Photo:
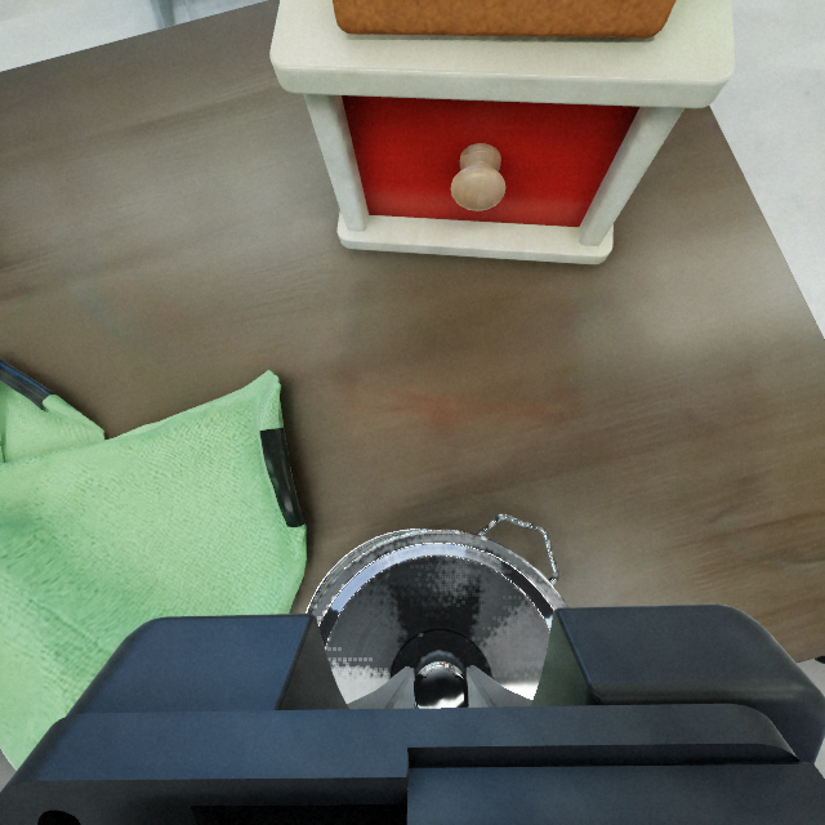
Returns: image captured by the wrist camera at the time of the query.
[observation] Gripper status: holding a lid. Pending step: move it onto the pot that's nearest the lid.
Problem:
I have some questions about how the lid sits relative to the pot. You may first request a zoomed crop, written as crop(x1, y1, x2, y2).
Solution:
crop(190, 365, 650, 825)
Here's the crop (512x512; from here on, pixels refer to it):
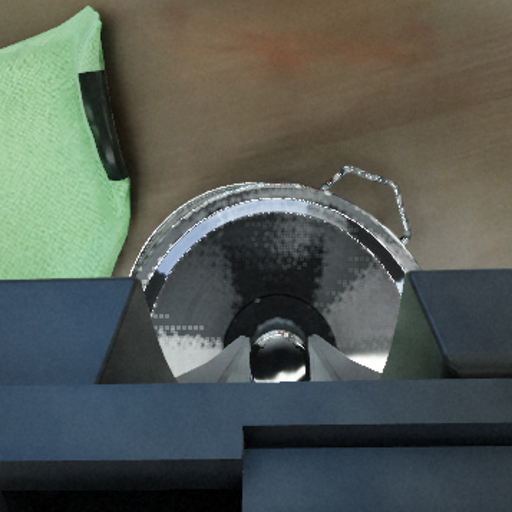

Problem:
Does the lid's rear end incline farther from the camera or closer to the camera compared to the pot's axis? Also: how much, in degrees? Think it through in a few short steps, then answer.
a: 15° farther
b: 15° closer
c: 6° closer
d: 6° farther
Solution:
If it were straight, the lid would be seen about 19° from end-on
It's seen about 13° from end-on
Its rear end leans 19 - 13 = 6° closer to the camera, so its leading end points farther from the camera
So: c

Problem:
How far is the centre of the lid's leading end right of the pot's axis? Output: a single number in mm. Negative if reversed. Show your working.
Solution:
Leading end at [279, 355], pot at [255, 323]
Gap along the axis ≈ 34.4 mm
Pushed straight on, it lands at [278, 319]
Its miss has a component of 23.1 px right
Scale that way ≈ 2.78 px/mm
Offset = 23.1 / 2.78 = 8.3 mm
So: 8.3

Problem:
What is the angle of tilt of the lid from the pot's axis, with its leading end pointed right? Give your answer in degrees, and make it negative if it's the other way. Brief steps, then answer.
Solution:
Leading end at [279, 355]
10 mm back along its center line: [279, 364]
If it were straight, that would be at [279, 368]
The difference has a component of 0.3 px left
At about 3.65 px/mm, that's 0.3 / 3.65 = 0.1 mm
Its rear end leans asin(0.1 / 10) = 1° that way, so its leading end points right
So: 1

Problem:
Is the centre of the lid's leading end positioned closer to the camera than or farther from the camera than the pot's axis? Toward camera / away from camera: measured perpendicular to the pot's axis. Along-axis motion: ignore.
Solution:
closer

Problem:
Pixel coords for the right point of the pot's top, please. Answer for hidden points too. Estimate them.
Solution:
[395, 335]

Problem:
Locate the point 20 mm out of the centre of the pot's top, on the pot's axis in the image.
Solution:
[253, 343]

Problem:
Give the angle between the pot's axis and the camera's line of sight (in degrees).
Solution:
16°

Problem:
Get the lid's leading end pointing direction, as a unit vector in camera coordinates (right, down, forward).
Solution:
[0.05, 0.30, 0.95]
